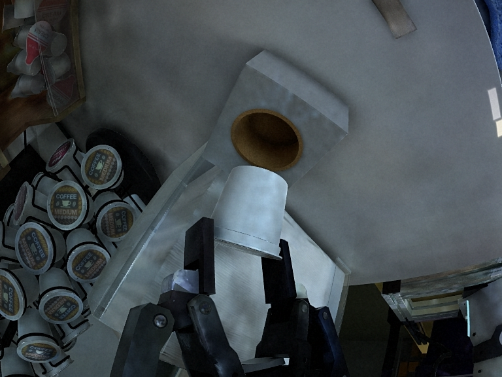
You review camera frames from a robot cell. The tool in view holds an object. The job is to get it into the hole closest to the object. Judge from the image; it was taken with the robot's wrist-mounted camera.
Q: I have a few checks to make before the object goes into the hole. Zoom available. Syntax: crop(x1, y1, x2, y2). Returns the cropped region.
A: crop(150, 80, 400, 330)
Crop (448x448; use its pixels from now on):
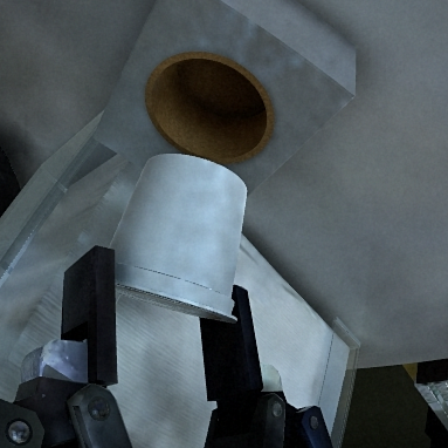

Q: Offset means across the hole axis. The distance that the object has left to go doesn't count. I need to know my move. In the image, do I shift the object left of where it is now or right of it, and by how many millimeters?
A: Left of it, 6.9 mm

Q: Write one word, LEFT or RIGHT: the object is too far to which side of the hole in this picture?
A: RIGHT

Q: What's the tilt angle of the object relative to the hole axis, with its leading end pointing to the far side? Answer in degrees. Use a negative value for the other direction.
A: -20

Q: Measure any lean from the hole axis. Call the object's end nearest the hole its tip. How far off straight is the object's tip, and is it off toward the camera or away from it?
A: 20°, toward the camera

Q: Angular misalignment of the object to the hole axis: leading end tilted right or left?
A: Left

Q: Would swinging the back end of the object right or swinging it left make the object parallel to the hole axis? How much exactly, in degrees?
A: Left, 9°

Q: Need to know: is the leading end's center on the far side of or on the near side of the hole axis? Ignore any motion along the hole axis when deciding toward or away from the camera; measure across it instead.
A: Far side

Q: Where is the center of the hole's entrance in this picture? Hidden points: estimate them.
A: (207, 112)

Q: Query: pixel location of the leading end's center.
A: (196, 177)

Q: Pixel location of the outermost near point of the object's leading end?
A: (210, 159)

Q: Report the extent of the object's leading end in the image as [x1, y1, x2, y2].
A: [146, 152, 247, 199]

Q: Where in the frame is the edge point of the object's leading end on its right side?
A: (245, 193)

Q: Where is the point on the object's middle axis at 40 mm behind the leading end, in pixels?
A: (164, 288)

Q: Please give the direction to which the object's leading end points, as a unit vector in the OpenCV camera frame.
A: [0.27, -0.91, 0.32]

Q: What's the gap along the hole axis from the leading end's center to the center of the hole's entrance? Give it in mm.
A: 17.9 mm

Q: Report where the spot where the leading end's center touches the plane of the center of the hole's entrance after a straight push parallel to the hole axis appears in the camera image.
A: (211, 146)

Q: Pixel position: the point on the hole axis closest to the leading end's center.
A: (190, 143)
